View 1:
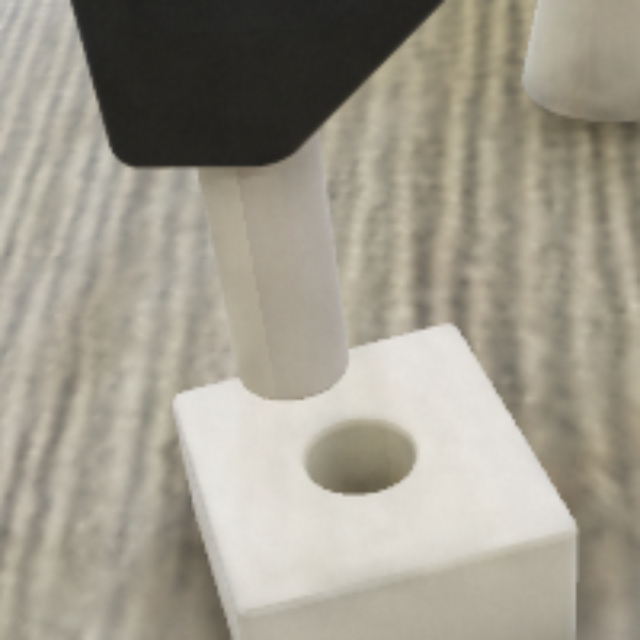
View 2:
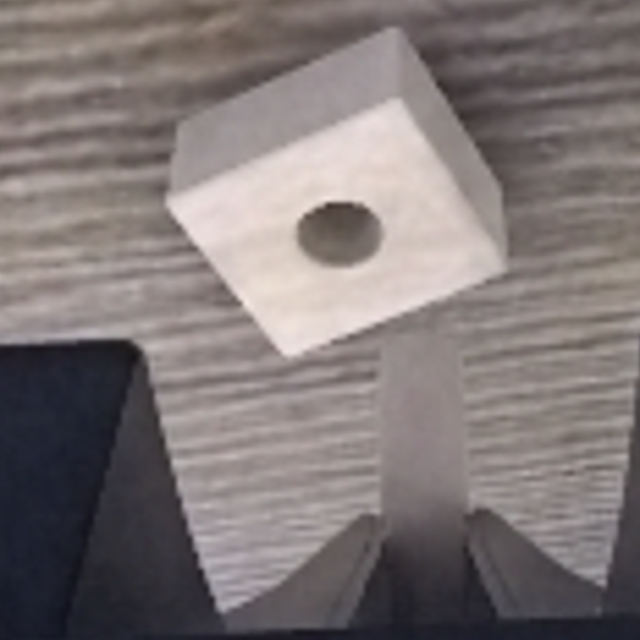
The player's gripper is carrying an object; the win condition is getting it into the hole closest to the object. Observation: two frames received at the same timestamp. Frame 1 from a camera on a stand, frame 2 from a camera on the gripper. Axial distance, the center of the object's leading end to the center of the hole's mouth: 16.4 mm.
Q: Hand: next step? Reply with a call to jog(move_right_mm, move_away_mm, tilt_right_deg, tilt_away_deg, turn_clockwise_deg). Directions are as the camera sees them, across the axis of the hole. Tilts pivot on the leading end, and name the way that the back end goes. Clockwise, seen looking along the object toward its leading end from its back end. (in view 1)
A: jog(4.5, 7.5, 1, -1, 0)
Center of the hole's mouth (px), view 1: (359, 453)
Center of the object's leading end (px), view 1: (293, 369)
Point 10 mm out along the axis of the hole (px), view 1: (350, 366)
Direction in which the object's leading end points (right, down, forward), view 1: [0.23, 0.74, 0.63]
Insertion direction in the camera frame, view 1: [0.22, 0.73, 0.65]
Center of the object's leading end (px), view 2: (419, 355)
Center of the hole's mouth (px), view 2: (340, 236)
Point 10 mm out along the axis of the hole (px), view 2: (339, 298)
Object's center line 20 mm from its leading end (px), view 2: (423, 511)
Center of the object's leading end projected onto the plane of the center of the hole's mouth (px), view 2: (414, 250)
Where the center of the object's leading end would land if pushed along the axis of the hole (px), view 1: (314, 517)
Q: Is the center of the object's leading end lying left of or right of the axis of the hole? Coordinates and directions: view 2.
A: Right
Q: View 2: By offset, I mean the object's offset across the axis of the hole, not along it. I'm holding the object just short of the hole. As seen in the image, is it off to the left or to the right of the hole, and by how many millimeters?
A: To the right, 8.5 mm
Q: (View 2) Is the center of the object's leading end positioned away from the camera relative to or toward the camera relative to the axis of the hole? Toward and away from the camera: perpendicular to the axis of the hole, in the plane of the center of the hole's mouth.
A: Away
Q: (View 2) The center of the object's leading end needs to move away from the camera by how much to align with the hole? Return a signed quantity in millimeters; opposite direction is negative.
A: -2.3
